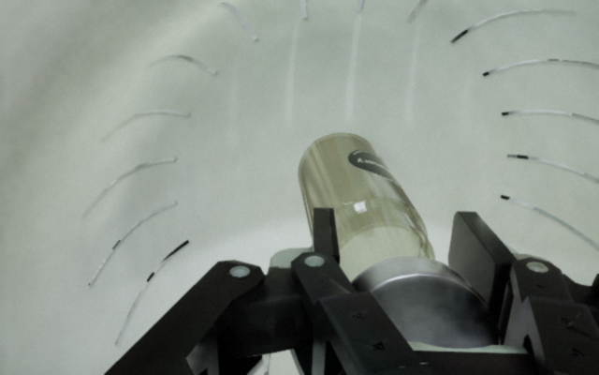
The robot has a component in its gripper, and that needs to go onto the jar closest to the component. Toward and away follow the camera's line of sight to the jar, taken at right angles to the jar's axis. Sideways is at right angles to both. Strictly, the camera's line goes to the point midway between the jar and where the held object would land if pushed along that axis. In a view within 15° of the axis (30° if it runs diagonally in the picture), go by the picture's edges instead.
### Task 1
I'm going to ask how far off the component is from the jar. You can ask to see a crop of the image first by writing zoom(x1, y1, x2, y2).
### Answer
zoom(320, 135, 560, 375)
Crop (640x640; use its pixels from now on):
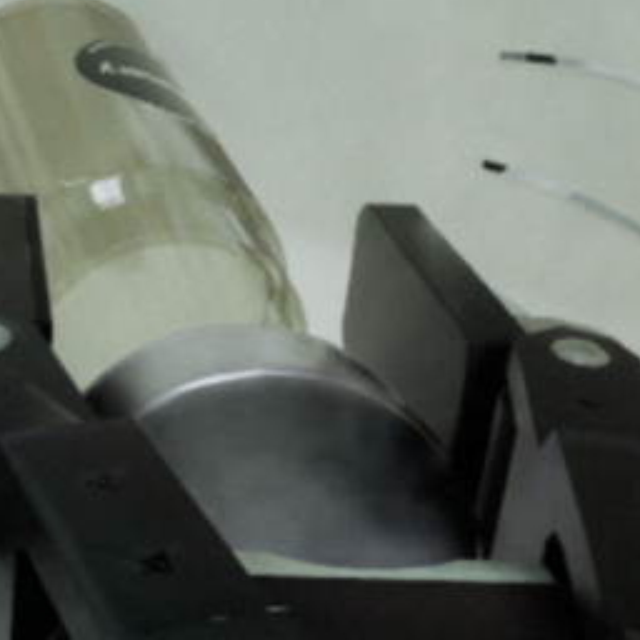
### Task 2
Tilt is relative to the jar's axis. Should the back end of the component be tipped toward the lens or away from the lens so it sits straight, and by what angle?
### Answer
Away from the lens, 17°
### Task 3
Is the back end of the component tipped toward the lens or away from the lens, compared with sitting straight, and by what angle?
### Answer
Toward the lens, 17°
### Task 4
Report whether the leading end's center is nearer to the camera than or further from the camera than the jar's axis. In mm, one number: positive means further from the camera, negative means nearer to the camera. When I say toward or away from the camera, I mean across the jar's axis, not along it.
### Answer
-0.6
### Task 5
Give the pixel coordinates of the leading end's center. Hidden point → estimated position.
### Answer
(232, 518)
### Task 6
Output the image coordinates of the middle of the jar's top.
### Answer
(165, 361)
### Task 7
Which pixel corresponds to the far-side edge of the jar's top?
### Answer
(210, 467)
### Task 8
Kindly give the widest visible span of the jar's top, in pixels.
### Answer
295 px
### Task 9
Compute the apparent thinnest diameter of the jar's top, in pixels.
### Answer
238 px
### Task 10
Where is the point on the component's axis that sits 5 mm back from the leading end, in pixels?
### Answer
(243, 539)
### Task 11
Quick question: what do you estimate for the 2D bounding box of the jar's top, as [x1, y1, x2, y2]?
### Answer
[18, 234, 309, 478]
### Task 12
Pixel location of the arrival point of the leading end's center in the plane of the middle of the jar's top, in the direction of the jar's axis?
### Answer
(164, 358)
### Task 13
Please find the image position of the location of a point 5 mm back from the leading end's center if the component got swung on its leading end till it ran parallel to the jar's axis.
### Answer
(246, 550)
